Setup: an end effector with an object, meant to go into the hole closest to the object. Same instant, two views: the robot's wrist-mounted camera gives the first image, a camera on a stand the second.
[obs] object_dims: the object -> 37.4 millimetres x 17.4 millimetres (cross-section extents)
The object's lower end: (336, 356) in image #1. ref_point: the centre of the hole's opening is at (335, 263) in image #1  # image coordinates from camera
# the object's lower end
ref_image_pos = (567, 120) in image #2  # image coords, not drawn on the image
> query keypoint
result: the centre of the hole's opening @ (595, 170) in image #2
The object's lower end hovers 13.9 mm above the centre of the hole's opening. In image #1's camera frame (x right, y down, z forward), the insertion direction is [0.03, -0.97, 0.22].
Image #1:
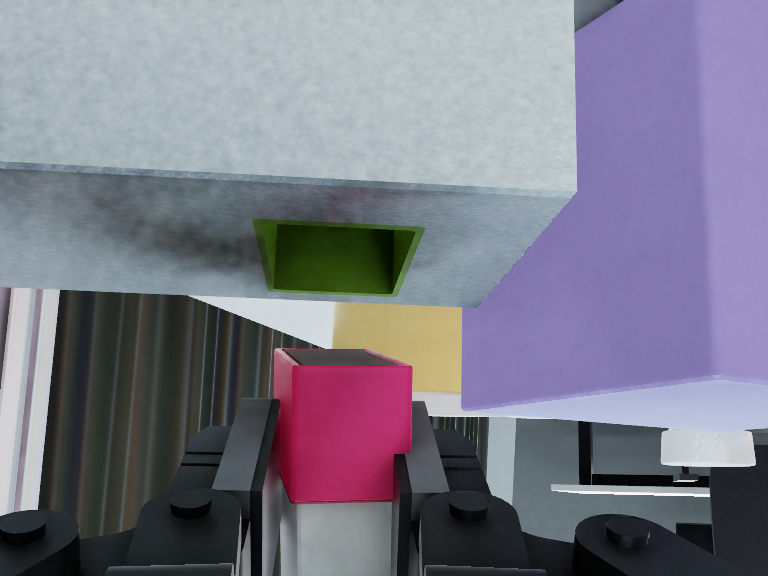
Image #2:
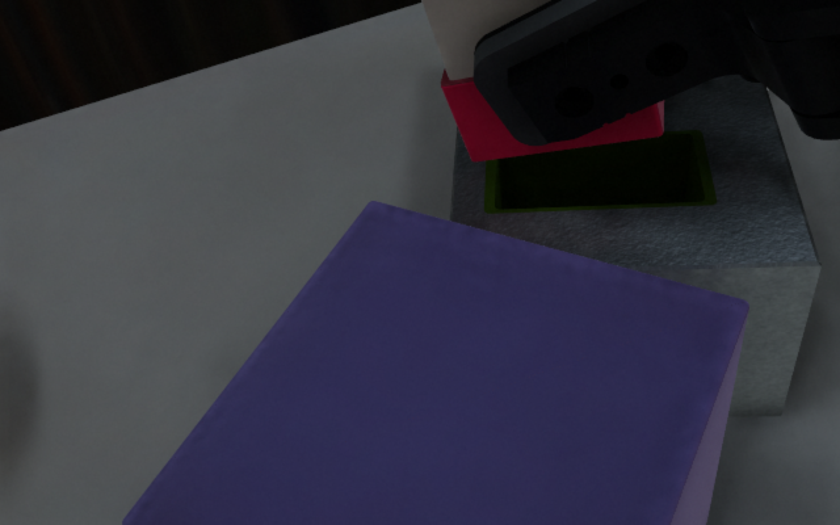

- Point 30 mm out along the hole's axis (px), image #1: (327, 455)
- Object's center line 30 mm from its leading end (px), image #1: (332, 541)
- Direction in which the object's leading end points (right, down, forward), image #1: [0.02, -1.00, 0.00]
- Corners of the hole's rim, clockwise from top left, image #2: (496, 142), (691, 133), (705, 201), (494, 209)
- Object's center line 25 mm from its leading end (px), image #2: (535, 14)
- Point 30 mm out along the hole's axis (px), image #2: (597, 46)
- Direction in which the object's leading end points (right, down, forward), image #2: [0.34, 0.65, 0.68]
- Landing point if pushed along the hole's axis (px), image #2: (567, 174)
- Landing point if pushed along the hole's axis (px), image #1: (339, 272)
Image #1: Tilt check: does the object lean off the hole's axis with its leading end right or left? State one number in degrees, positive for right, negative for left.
-1
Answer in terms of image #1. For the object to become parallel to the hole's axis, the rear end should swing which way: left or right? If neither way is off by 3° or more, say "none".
none
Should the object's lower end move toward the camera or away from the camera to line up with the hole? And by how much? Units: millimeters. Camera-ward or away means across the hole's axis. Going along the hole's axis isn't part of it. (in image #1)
Toward, 6 mm
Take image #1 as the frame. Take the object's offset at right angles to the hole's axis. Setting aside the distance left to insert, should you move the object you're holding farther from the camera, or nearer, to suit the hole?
Nearer
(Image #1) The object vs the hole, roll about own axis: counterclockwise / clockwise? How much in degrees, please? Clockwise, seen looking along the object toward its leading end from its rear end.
Clockwise, 7°
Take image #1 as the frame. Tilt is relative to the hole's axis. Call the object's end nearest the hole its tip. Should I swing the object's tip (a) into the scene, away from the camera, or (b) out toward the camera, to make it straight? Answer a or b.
a
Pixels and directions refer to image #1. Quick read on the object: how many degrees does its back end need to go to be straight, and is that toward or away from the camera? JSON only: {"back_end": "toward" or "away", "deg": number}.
{"back_end": "toward", "deg": 13}
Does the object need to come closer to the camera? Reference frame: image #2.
No.
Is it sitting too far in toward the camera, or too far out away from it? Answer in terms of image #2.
Too far in toward the camera
